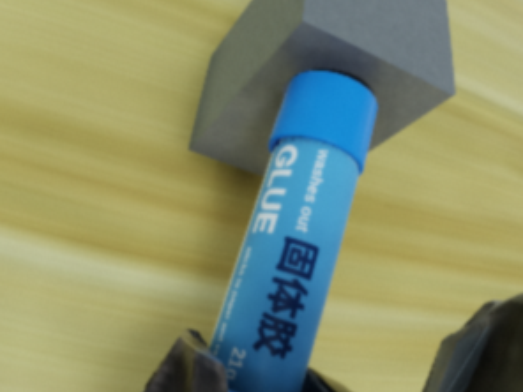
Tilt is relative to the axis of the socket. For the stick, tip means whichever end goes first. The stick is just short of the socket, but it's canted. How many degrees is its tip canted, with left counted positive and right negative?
-10°
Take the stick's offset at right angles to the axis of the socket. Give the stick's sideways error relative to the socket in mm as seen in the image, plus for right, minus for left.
+1.4 mm
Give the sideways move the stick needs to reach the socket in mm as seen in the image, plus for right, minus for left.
-1.4 mm
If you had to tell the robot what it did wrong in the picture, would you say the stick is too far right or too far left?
I'd say it's too far right.
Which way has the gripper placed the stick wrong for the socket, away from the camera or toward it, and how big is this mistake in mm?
Toward the camera, 8.4 mm.
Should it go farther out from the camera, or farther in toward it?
Farther out from the camera, 8.4 mm.
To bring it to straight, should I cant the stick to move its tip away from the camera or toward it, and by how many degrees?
Tip away from the camera, 4°
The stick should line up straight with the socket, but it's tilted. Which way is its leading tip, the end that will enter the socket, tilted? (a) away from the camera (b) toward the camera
b
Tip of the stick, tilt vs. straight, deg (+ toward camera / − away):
4°
